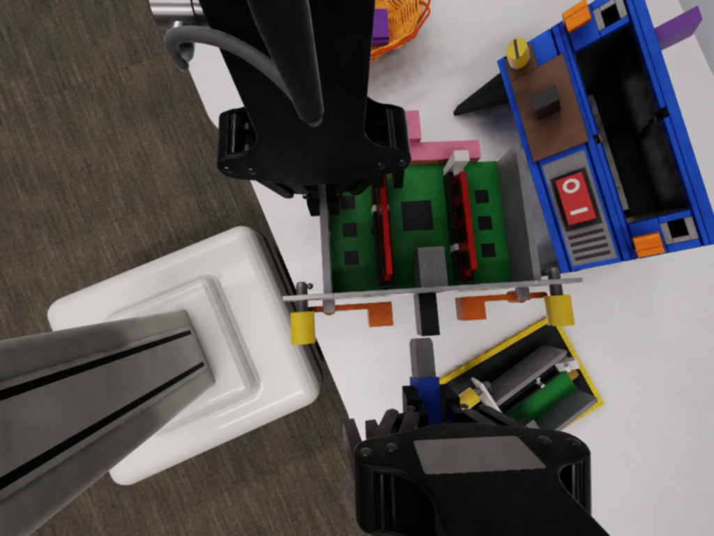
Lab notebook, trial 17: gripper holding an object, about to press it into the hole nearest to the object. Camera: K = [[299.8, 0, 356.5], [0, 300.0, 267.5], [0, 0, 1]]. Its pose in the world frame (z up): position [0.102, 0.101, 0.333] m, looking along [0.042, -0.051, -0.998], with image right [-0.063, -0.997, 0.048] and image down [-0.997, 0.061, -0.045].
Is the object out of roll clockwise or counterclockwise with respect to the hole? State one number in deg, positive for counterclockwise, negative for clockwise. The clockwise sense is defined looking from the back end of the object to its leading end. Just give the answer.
-11
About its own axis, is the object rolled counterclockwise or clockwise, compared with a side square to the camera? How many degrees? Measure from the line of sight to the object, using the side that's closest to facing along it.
Clockwise, 25°
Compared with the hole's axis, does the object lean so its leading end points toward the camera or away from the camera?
Away
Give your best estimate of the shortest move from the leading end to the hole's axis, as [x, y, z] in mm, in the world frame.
[0.1, -9.3, 2.6]
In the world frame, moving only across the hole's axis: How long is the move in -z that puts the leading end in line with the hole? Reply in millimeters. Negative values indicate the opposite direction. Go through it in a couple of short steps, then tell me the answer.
Move right ≈ 9.6 mm, along [0.01, -0.96, 0.26]
Move away from the camera ≈ -0.1 mm, along [-0.09, -0.26, -0.96]
z: 9.6 × 0.26 + -0.1 × -0.96 = 2.6 mm
So: -2.6
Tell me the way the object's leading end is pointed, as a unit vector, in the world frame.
[0.98, -0.03, -0.20]
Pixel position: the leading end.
(420, 338)
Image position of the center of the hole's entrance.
(432, 292)
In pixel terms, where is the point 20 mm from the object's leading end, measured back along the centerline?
(423, 371)
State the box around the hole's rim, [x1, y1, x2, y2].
[419, 291, 445, 293]
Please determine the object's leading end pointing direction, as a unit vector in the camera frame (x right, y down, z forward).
[-0.04, -0.97, 0.24]
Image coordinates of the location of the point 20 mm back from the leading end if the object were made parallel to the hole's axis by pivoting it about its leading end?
(423, 371)
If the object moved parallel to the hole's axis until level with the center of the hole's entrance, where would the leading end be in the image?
(416, 293)
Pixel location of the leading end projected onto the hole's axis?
(436, 337)
